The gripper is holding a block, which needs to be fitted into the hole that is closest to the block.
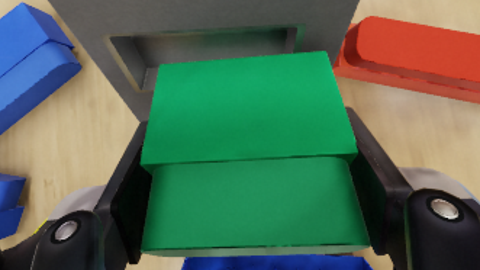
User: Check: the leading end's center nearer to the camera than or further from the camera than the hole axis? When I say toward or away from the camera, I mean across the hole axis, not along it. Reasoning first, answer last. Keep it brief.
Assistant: Leading end at (243, 81), hole at (208, 63)
Gap along the axis ≈ 4.4 mm
Pushed straight in, it lands at (243, 73)
Its miss has a component of 9.8 px further from the camera
Scale that way ≈ 1.45 px/mm
Offset = 9.8 / 1.45 = 6.8 mm
Answer: further

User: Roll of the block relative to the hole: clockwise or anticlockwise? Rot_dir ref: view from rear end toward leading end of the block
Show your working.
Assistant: Across its leading end, its midline runs from (170, 87) to (320, 75)
Matched to the hole, that would run from (169, 85) to (319, 77)
So it's rolled about 3° anticlockwise
Answer: anticlockwise

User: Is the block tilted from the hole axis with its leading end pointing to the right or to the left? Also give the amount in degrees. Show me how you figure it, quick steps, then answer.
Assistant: Leading end at (243, 81)
50 mm back along its center line: (251, 218)
If it were straight, that would be at (250, 218)
The difference has a component of 0.4 px to the right
At about 3.34 px/mm, that's 0.4 / 3.34 = 0.1 mm
Its rear end leans asin(0.1 / 50) = 0° that way
Answer: 0°

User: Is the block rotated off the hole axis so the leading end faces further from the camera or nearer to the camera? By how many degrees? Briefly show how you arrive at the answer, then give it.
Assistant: If it were straight, the block would be seen about 56° from end-on
It's seen about 54° from end-on
Its rear end leans 56 - 54 = 2° nearer to the camera, so its leading end points further from the camera
Answer: 2° further
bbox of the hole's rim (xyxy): [108, 26, 297, 90]
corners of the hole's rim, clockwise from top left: (108, 36), (297, 26), (286, 84), (141, 90)
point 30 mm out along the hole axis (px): (204, 133)
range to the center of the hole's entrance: 10.7 cm
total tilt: 1°
